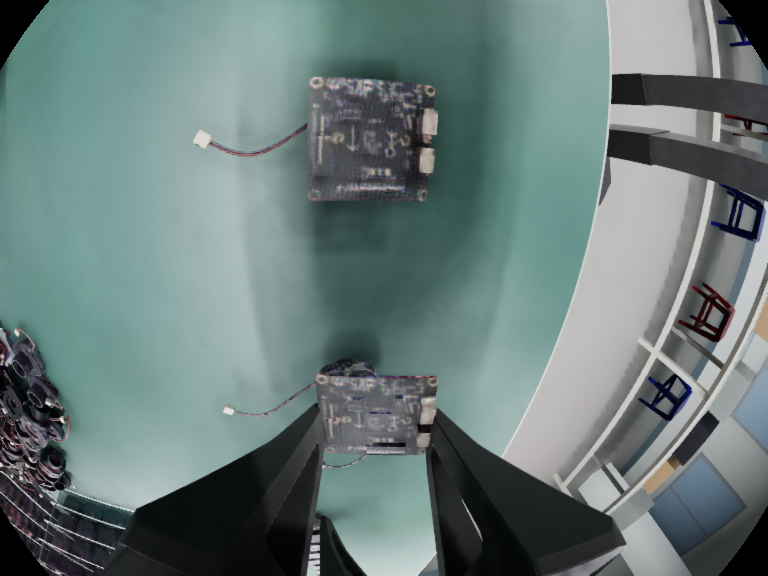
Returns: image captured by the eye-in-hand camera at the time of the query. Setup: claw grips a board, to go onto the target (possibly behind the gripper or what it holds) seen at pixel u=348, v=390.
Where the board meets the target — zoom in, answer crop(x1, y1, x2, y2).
crop(260, 230, 520, 490)
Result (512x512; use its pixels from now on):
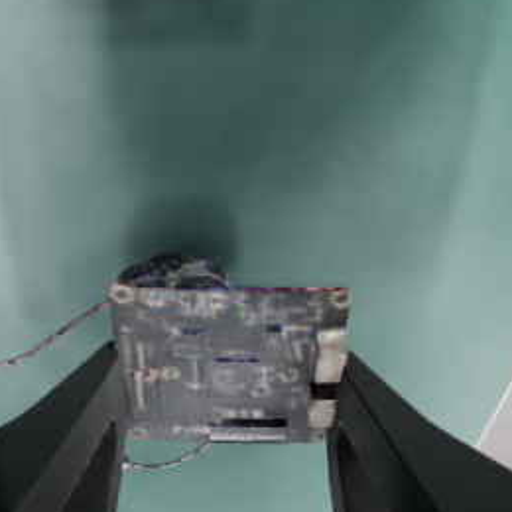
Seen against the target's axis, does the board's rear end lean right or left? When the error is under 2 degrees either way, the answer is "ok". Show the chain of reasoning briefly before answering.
Leading end at (227, 369)
10 mm back along its center line: (227, 411)
If it were straight, that would be at (240, 413)
The difference has a component of 11.8 px left
At about 6.18 px/mm, that's 11.8 / 6.18 = 1.9 mm
Its rear end leans asin(1.9 / 10) = 11° that way, so its leading end points right
=> left
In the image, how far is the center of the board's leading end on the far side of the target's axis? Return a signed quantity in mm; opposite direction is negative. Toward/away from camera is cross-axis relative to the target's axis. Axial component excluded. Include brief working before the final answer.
Leading end at (227, 369), target at (175, 316)
Gap along the axis ≈ 28.2 mm
Pushed straight on, it lands at (201, 267)
Its miss has a component of 43.5 px closer to the camera
Scale that way ≈ 3.33 px/mm
Offset = 43.5 / 3.33 = 13.1 mm
=> -13.1
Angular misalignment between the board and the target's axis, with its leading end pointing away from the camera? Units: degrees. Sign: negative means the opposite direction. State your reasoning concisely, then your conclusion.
If it were straight, the board would be seen about 51° from end-on
It's seen about 45° from end-on
Its rear end leans 51 - 45 = 6° closer to the camera, so its leading end points farther from the camera
=> 6
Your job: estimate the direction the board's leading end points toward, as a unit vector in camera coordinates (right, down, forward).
[-0.01, -0.35, 0.94]
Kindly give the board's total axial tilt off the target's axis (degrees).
13 degrees
